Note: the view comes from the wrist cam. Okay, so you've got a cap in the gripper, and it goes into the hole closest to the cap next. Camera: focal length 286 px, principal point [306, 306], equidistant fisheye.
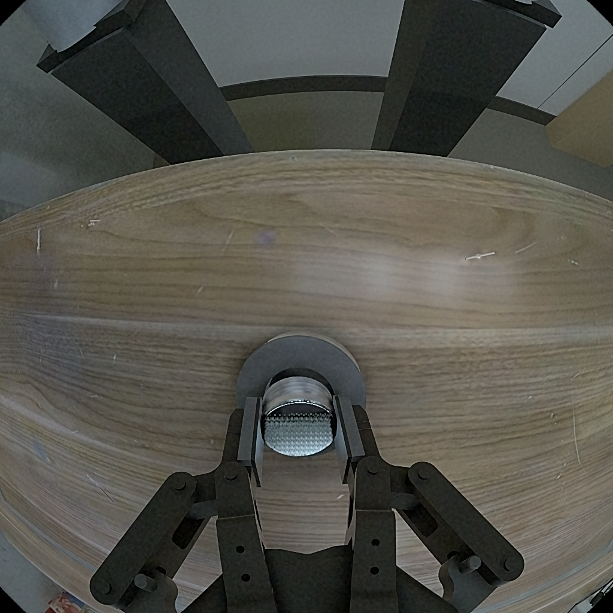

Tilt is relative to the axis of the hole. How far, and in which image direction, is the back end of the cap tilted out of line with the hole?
13° to the right

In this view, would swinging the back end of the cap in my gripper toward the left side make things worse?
No

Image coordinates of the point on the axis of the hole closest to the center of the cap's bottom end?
[297, 405]

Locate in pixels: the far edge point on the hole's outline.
[289, 431]

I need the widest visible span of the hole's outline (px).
72 px

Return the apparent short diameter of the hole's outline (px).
65 px

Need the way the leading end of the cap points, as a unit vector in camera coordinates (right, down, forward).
[-0.06, -0.31, 0.95]

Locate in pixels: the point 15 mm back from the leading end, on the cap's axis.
[298, 426]

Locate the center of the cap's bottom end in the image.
[297, 406]

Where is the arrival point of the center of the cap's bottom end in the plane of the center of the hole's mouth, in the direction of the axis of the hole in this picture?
[298, 401]

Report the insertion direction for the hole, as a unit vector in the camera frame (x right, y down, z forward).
[0.09, -0.03, 1.00]

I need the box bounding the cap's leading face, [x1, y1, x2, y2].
[261, 376, 332, 431]

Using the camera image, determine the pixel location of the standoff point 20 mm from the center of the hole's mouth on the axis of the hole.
[294, 416]

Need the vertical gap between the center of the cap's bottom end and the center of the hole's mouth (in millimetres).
6.1 mm

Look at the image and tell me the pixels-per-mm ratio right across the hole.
1.9

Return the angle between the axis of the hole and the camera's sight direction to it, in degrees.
22 deg

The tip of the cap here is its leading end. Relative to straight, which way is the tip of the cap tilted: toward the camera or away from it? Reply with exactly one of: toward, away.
toward

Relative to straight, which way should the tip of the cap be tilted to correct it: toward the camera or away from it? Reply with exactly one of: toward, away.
away

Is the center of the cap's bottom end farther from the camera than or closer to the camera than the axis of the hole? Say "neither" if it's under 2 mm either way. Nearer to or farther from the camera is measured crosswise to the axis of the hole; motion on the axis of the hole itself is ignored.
neither

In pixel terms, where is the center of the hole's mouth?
[299, 401]
